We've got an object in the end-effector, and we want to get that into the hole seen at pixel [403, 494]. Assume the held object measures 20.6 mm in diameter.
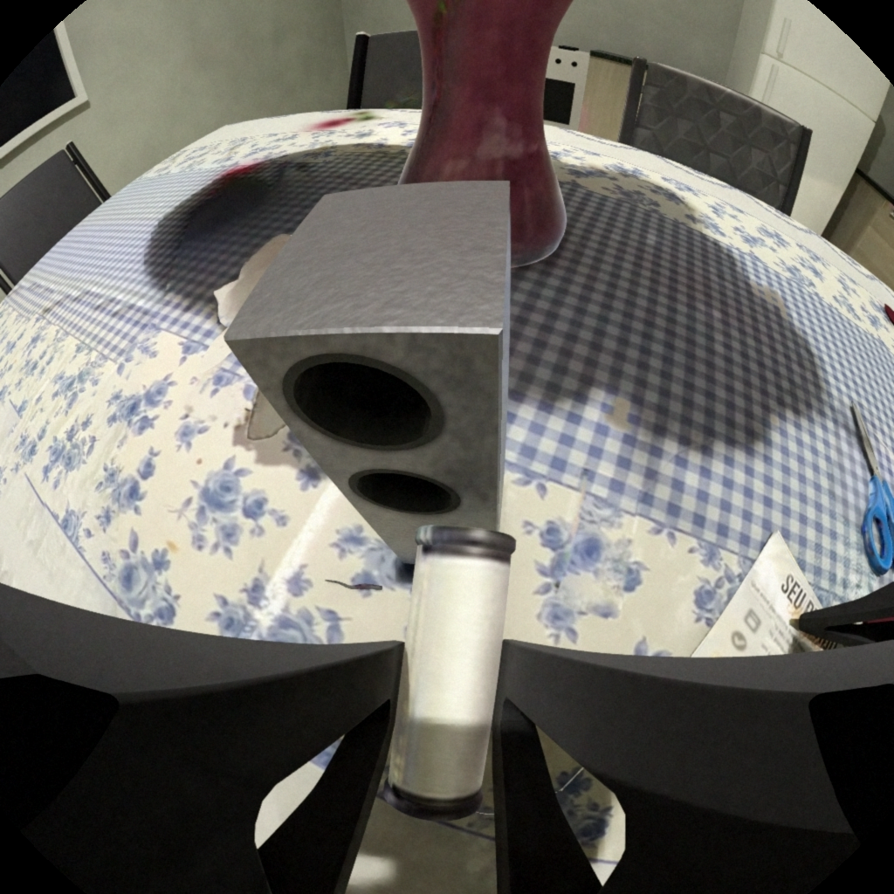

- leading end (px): [466, 533]
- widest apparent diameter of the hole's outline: 98 px
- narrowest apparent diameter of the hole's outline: 35 px
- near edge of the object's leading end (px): [472, 526]
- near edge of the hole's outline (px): [402, 474]
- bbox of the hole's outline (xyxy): [356, 472, 452, 512]
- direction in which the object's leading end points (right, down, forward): [0.12, -0.93, 0.34]
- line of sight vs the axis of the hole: 69°
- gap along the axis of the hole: 8 mm
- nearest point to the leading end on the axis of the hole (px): [397, 527]
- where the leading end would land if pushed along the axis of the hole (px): [470, 499]
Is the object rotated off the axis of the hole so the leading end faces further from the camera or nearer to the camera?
nearer
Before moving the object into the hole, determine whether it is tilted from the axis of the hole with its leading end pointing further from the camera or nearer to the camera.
nearer
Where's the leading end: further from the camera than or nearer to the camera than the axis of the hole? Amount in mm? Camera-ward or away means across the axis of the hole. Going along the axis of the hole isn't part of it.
3 mm nearer
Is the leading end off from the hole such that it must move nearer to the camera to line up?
no
